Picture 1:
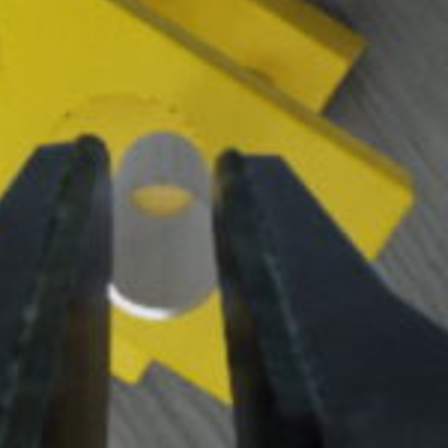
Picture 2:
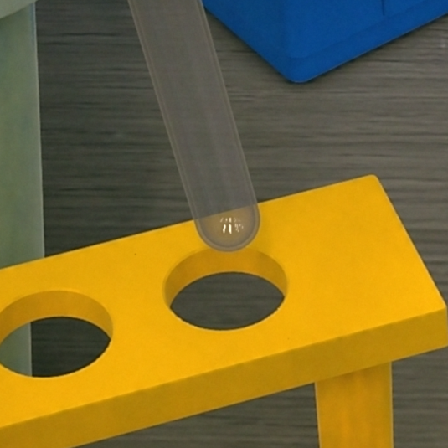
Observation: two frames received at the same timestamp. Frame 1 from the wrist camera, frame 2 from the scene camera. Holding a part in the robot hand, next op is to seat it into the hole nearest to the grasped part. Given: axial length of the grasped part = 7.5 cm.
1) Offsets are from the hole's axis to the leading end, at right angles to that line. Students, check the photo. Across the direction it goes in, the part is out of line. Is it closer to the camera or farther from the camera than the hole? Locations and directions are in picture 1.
Closer
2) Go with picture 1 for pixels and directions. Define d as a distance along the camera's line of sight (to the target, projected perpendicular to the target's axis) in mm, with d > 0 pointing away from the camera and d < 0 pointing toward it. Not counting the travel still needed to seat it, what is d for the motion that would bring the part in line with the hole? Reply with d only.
2
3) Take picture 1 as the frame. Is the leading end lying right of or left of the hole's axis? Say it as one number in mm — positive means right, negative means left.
+5
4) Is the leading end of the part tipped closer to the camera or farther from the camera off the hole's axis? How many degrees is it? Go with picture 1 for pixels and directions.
farther, 13.1°
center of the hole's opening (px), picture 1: (122, 175)
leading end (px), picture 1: (162, 173)
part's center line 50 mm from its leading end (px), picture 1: (161, 215)
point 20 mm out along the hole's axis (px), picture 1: (117, 227)
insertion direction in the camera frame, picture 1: [-0.02, -0.12, 0.99]
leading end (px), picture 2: (235, 245)
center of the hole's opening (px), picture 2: (225, 286)
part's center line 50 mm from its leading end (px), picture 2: (165, 3)
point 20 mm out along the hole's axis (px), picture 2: (218, 201)
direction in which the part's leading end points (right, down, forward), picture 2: [0.21, 0.82, 0.53]
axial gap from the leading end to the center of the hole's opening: 5 mm
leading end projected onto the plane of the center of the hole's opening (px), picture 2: (236, 265)
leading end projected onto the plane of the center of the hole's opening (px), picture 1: (162, 162)
